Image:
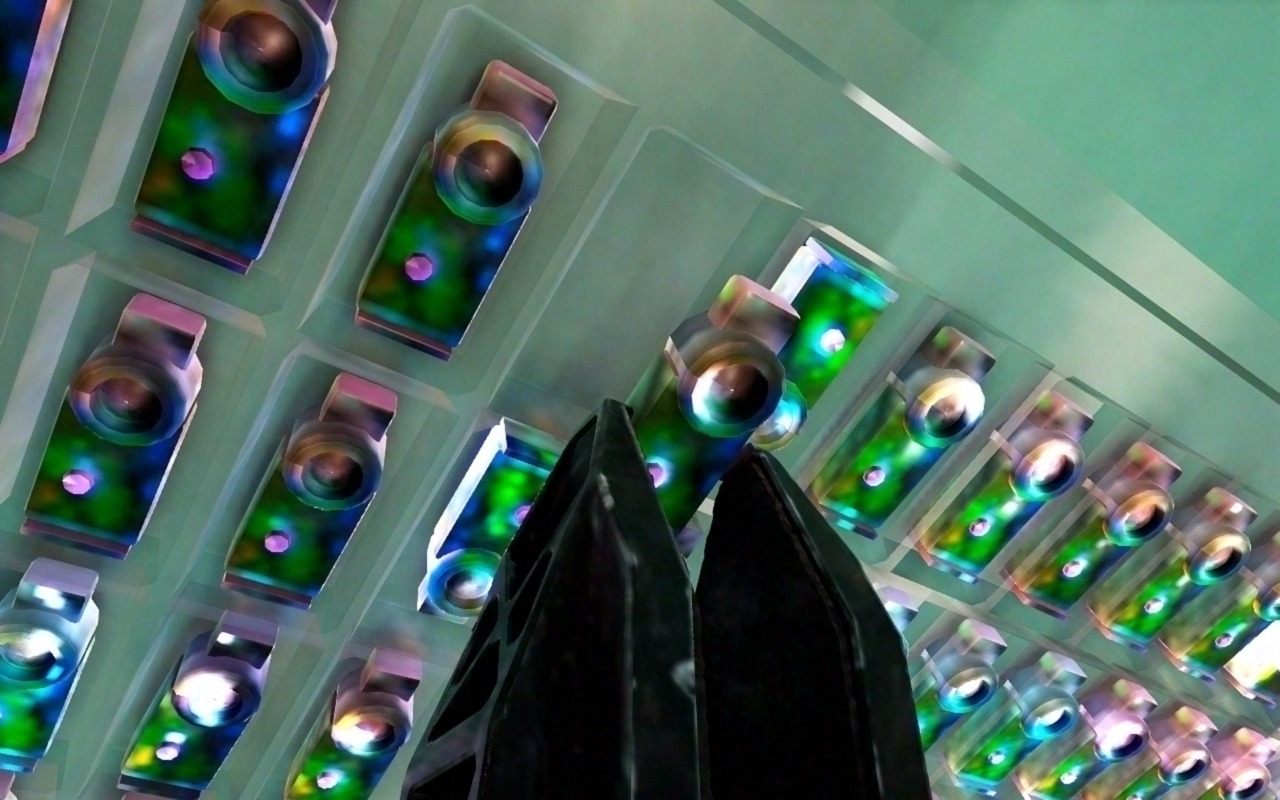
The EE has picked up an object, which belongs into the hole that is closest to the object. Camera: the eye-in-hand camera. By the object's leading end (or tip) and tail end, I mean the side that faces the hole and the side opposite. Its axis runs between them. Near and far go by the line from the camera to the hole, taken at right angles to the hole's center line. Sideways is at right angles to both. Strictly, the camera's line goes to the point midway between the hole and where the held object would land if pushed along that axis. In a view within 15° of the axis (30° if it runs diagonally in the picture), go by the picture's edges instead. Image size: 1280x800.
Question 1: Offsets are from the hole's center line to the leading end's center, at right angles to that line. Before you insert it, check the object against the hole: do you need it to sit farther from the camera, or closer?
Closer
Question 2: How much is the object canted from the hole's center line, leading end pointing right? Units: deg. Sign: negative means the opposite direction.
0
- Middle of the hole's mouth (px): [641, 311]
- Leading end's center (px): [682, 400]
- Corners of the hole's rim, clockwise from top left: [657, 117], [805, 209], [629, 466], [486, 408]
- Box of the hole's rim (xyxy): [486, 117, 805, 466]
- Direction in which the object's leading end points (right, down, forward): [-0.20, -0.50, 0.84]
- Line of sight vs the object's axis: 34°
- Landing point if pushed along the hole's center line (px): [663, 361]
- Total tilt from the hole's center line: 0°
